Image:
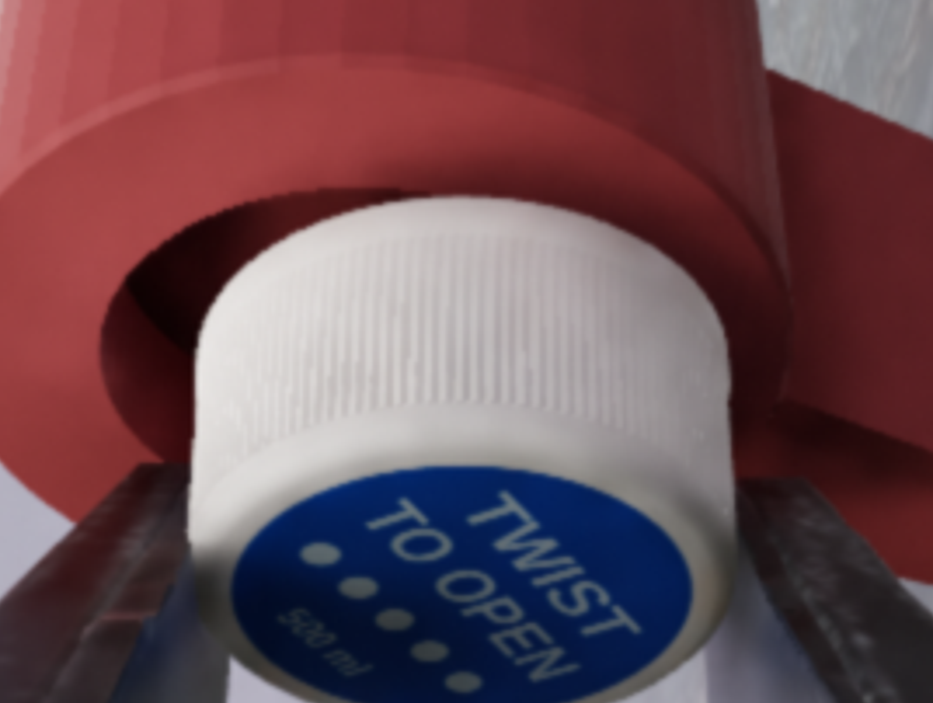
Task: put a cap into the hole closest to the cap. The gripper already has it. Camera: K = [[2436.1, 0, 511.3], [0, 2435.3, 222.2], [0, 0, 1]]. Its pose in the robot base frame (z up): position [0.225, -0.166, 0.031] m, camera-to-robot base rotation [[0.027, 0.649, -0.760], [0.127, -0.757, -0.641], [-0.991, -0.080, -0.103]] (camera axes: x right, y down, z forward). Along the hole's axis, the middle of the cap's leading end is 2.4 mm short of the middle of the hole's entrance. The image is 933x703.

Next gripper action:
Shift the cap 5.6 mm left and 3.1 mm away from the camera. Then push it straight in.

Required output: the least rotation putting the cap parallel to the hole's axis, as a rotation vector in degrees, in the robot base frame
[0, 0, 1]

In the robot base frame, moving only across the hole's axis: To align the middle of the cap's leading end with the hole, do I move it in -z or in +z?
+z

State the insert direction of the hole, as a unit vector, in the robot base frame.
[-0.99, 0.13, 0.00]

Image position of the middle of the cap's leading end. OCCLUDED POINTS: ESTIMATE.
(463, 370)

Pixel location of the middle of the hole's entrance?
(367, 369)

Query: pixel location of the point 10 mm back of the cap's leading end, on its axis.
(462, 513)

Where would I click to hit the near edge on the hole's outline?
(367, 187)

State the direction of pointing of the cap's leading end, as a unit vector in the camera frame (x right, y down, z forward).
[-0.01, -0.75, 0.66]

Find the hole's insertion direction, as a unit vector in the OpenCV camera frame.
[-0.01, -0.74, 0.67]

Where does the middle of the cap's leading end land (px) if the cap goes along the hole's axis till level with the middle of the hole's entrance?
(463, 338)

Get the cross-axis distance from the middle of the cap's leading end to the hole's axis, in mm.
6.4
